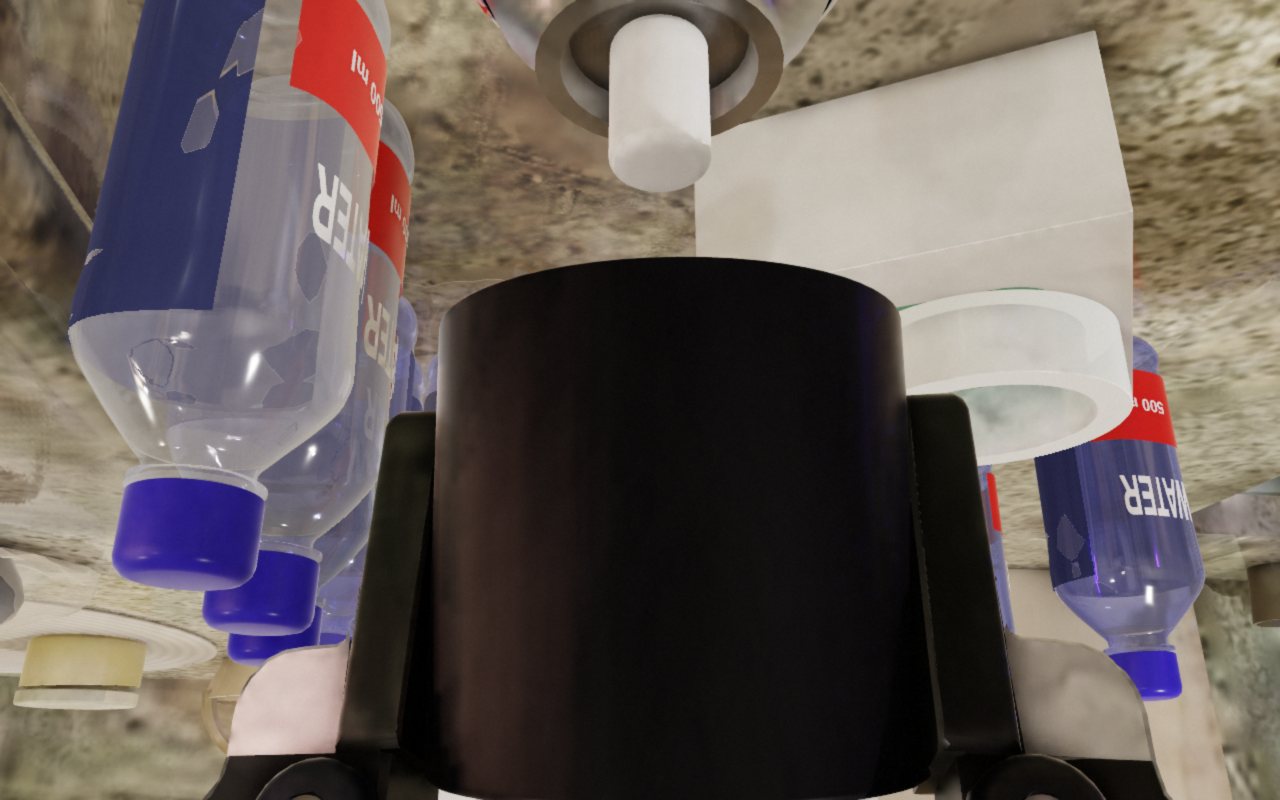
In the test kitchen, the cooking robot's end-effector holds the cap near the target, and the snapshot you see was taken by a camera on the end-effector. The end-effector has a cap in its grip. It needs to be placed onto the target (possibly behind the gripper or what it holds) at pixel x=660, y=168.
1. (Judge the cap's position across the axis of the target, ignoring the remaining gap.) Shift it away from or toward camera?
Toward
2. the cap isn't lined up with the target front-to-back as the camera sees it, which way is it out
back, away from the camera
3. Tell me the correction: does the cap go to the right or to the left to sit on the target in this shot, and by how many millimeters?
To the left, 0.8 millimeters
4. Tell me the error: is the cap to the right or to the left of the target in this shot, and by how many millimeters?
To the right, 0.8 millimeters
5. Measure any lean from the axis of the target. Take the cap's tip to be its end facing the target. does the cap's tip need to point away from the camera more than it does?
yes
